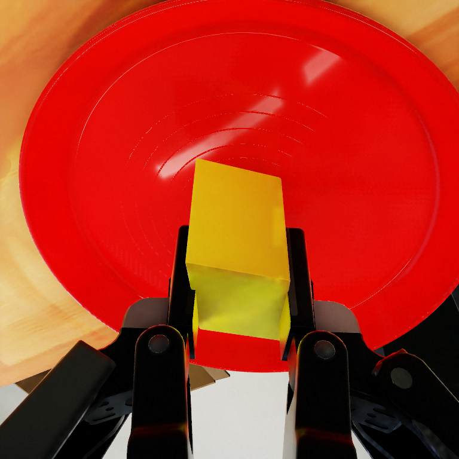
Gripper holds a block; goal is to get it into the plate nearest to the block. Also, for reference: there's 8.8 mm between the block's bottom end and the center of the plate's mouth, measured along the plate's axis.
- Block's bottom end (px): (240, 207)
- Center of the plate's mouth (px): (242, 246)
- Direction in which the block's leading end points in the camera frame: [0.02, -0.78, 0.63]
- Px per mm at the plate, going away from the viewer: 1.8
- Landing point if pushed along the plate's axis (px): (242, 194)

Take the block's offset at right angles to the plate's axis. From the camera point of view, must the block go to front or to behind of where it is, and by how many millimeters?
To behind, 25.3 mm

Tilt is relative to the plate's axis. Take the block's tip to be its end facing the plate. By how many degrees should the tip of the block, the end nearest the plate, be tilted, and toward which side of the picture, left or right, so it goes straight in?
5° to the right

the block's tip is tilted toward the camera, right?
yes

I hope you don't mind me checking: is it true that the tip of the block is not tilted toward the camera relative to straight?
No
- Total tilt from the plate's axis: 13°
